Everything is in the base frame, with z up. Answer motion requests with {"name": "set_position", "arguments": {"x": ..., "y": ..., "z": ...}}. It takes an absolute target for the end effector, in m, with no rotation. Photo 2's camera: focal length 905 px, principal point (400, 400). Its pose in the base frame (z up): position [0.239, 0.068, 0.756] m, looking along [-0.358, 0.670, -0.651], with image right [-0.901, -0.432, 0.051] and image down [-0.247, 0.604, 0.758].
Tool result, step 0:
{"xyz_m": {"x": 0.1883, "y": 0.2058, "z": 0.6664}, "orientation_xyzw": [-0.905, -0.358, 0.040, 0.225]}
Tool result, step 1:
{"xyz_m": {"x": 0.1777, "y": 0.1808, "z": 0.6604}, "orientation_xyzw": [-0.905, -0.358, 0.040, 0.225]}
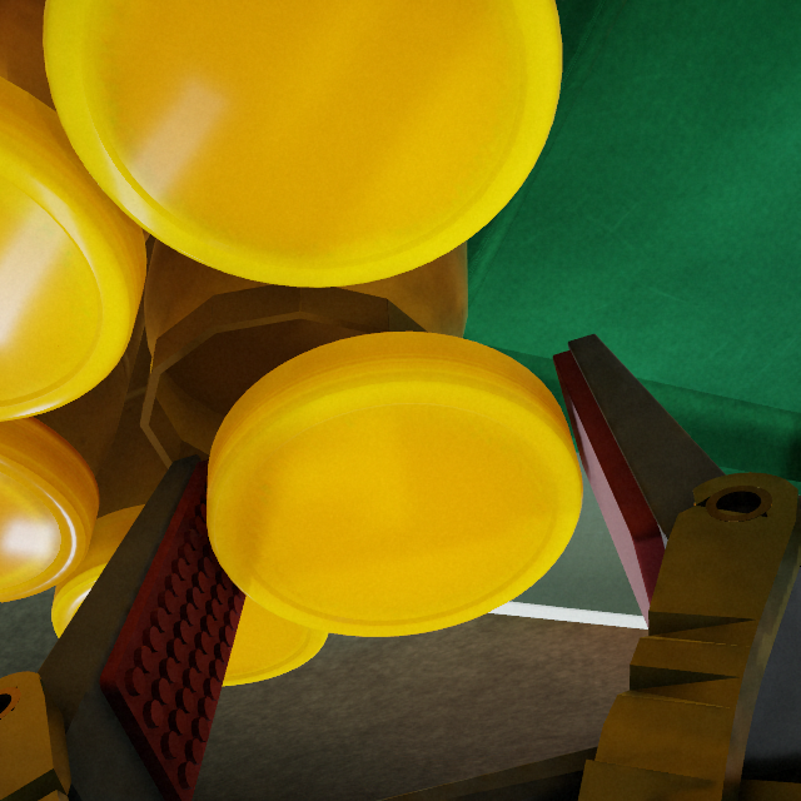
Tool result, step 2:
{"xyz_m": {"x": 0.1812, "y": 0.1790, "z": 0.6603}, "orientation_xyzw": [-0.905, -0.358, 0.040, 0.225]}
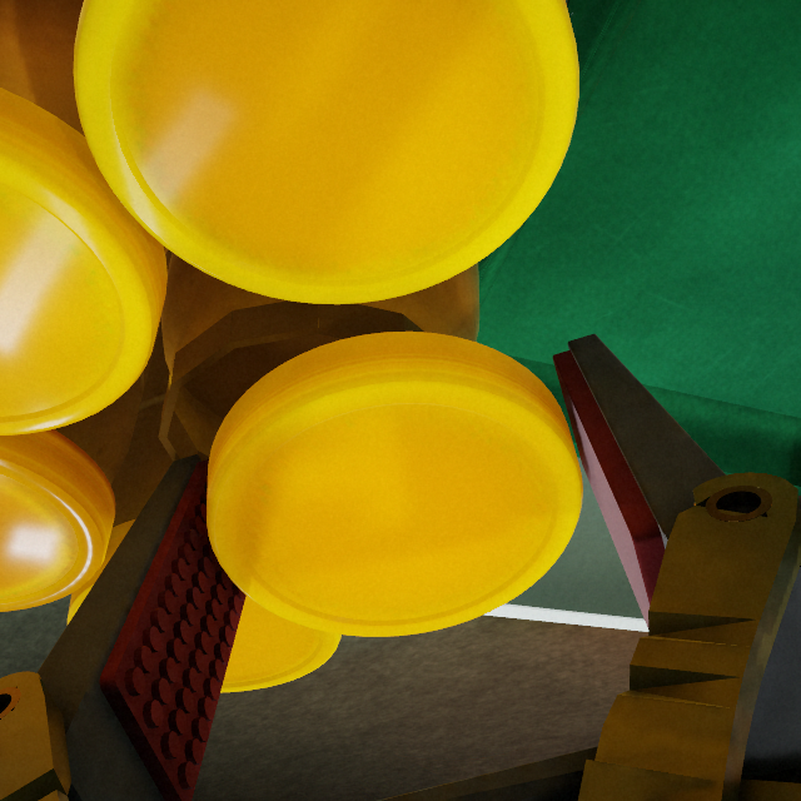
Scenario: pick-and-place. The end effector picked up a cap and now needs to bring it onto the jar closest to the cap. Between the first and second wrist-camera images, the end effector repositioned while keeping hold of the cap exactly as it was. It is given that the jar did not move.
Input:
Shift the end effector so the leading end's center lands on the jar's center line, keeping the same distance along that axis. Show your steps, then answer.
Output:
Now at {"x": 0.1812, "y": 0.1790, "z": 0.6603}
Move by {"x": 0.0109, "y": 0.0061, "z": 0.0000}
x: 0.1812 + 0.0109 = 0.1921
y: 0.1790 + 0.0061 = 0.1851
z: 0.6603 + 0.0000 = 0.6603
Final answer: {"name": "set_position", "arguments": {"x": 0.1921, "y": 0.1851, "z": 0.6603}}
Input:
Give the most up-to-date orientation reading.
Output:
[-0.905, -0.358, 0.040, 0.225]
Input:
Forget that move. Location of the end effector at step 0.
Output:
{"x": 0.1883, "y": 0.2058, "z": 0.6664}
